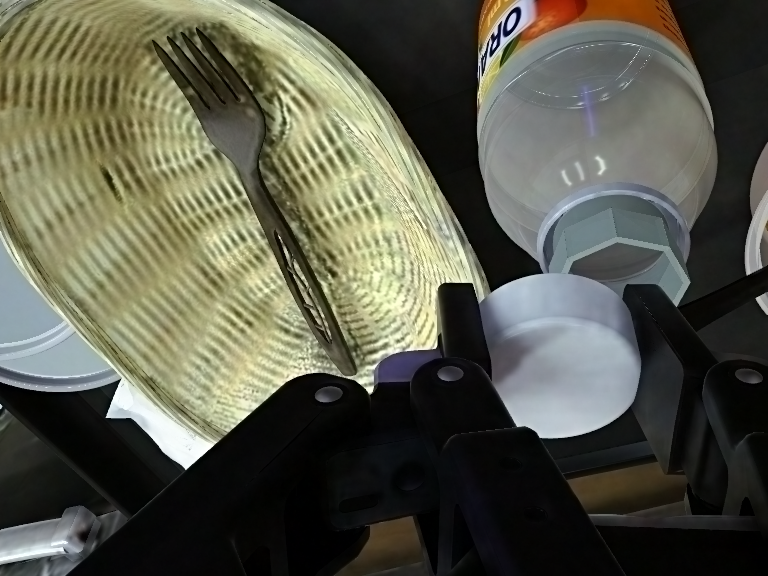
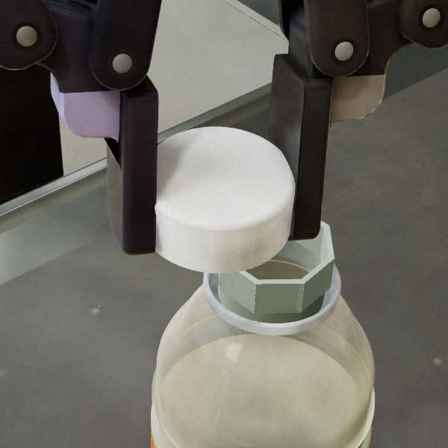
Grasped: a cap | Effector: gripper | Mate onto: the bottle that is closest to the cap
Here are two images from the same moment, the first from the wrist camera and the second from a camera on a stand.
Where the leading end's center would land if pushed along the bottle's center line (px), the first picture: (544, 296)

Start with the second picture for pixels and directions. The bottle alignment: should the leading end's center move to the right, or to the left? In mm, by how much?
Right, 14.4 mm

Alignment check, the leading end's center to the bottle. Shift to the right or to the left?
Right
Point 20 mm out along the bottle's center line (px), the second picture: (283, 178)
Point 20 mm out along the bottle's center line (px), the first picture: (634, 357)
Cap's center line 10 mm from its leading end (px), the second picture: (217, 186)
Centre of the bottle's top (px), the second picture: (276, 242)

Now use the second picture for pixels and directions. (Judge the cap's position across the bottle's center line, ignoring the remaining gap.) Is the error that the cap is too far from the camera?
No

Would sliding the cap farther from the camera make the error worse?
No
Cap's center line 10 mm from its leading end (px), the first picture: (552, 371)
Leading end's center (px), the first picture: (548, 335)
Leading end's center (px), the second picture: (215, 220)

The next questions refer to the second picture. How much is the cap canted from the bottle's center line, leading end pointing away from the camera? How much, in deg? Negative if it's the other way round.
0
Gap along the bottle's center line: 12.4 mm
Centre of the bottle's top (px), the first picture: (620, 290)
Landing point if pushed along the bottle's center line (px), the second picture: (213, 258)
